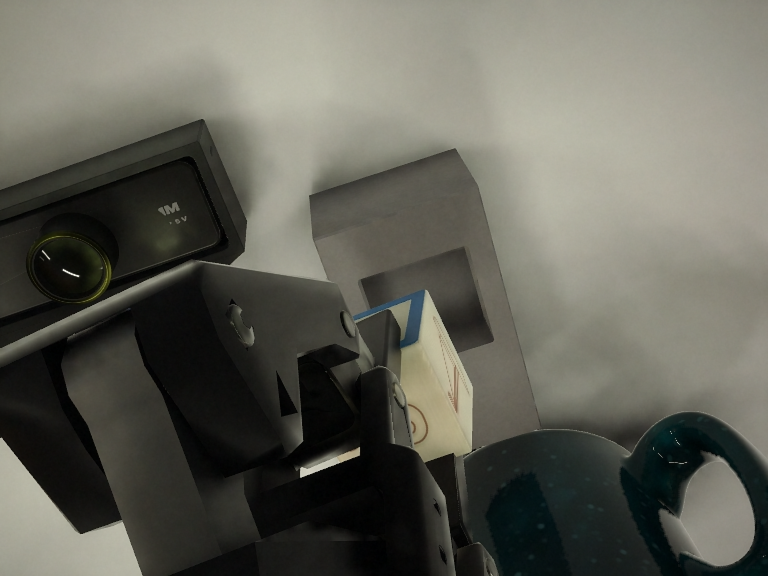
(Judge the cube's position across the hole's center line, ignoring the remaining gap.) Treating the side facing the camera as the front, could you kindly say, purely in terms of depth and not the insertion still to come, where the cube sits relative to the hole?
In front of it
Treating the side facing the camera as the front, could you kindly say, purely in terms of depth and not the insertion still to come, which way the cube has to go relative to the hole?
Toward the back
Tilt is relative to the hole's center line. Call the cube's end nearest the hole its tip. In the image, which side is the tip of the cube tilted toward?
Right
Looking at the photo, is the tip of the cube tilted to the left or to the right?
To the right.
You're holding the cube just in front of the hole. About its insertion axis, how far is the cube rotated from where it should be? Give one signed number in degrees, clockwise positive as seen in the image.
-8°
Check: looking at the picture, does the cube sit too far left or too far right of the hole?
Too far left
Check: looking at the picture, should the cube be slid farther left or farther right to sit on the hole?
Farther right
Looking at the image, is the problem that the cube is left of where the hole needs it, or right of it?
It's left of it.
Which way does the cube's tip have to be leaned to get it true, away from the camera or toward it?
Toward
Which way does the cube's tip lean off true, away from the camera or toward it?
Away
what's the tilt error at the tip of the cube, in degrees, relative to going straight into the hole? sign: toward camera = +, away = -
-6°
